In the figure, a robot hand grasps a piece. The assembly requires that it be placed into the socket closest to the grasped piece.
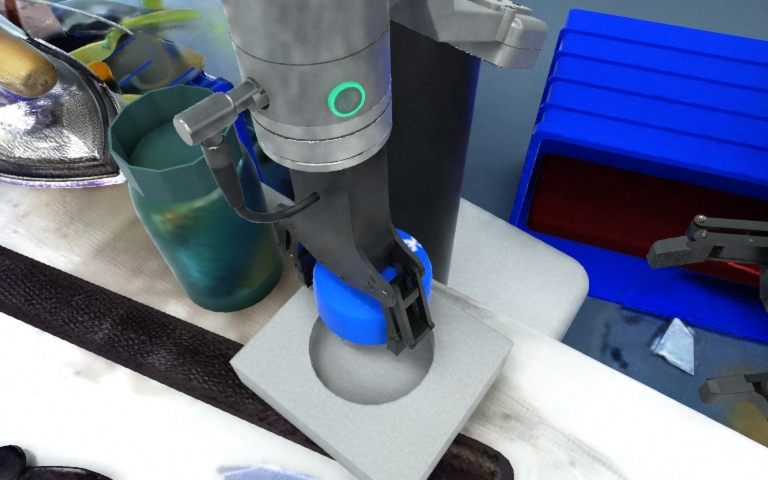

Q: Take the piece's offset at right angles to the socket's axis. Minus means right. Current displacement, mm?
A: -3 mm
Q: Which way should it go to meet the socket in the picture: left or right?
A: Left
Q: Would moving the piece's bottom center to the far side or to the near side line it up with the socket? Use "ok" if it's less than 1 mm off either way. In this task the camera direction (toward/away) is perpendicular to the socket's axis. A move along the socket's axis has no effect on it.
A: near side
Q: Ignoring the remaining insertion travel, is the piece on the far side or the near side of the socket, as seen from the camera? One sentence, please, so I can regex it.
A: It is on the far side.
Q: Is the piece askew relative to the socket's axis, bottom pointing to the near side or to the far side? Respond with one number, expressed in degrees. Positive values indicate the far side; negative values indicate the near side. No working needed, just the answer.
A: -4.3
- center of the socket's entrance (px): [371, 343]
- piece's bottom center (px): [372, 294]
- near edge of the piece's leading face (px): [376, 345]
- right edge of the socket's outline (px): [434, 337]
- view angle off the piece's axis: 33.5 degrees
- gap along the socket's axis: 4 mm
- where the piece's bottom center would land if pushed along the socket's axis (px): [372, 297]
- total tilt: 4.3 degrees
